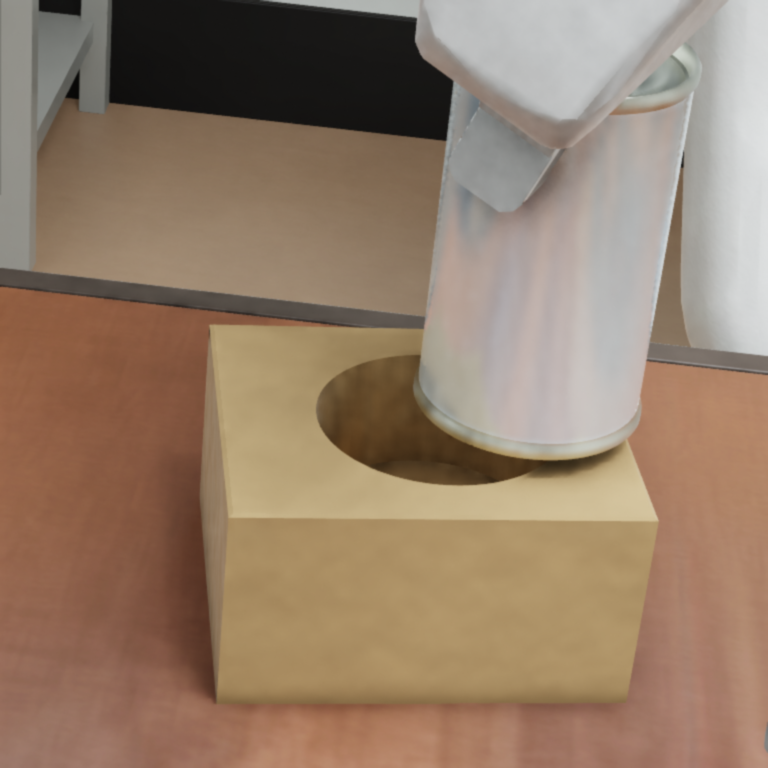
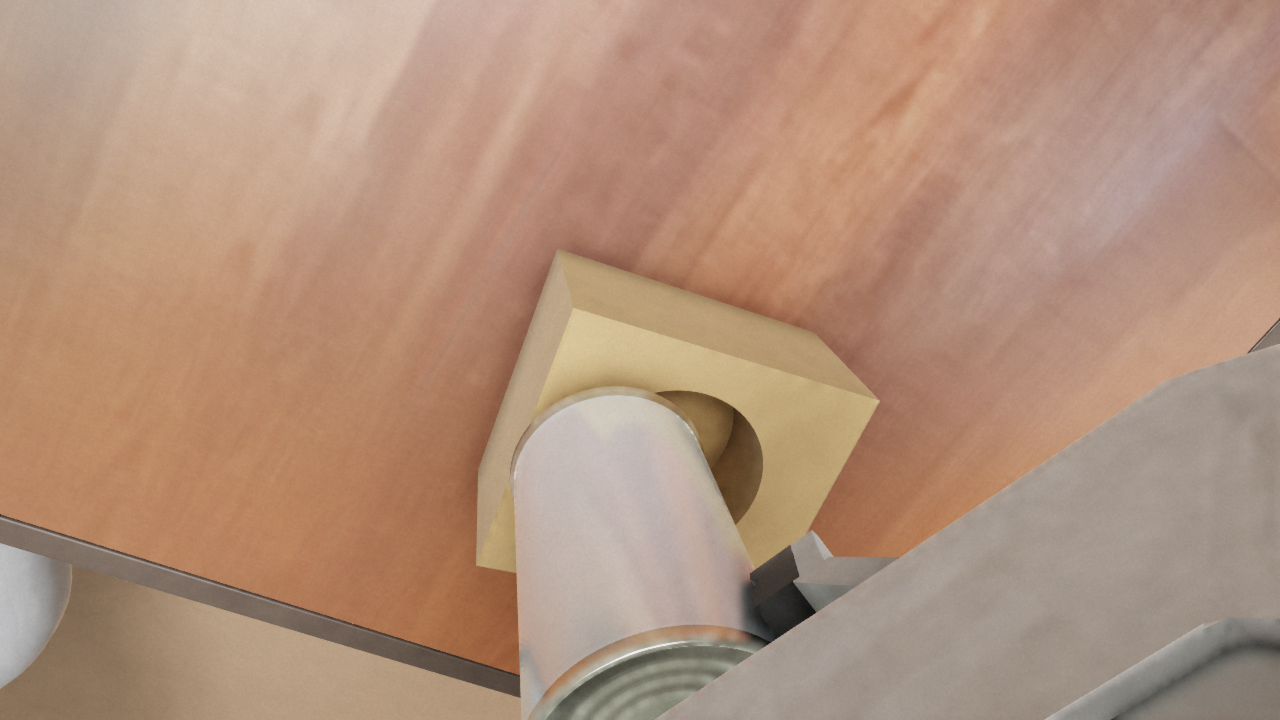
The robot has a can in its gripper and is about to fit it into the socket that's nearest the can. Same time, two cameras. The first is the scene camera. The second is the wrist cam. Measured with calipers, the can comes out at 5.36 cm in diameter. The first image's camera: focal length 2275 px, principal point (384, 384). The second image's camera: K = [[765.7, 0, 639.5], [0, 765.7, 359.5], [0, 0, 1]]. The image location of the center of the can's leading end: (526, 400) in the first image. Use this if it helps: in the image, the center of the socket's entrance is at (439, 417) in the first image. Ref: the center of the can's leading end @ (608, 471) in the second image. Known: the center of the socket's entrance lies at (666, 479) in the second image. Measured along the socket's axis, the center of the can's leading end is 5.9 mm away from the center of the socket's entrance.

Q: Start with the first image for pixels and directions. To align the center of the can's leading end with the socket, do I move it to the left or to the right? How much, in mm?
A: left, 19.7 mm

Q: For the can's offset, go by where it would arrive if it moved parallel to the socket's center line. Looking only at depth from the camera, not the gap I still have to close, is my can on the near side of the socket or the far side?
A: It's on the far side.
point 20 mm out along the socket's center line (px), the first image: (448, 343)
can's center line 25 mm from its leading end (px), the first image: (540, 307)
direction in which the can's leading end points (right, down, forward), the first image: [-0.10, 0.86, 0.50]
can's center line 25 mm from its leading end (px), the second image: (621, 527)
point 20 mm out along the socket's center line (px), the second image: (682, 521)
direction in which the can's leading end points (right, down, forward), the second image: [-0.17, -0.43, 0.89]
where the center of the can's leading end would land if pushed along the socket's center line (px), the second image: (605, 459)
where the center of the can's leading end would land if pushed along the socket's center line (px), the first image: (523, 422)
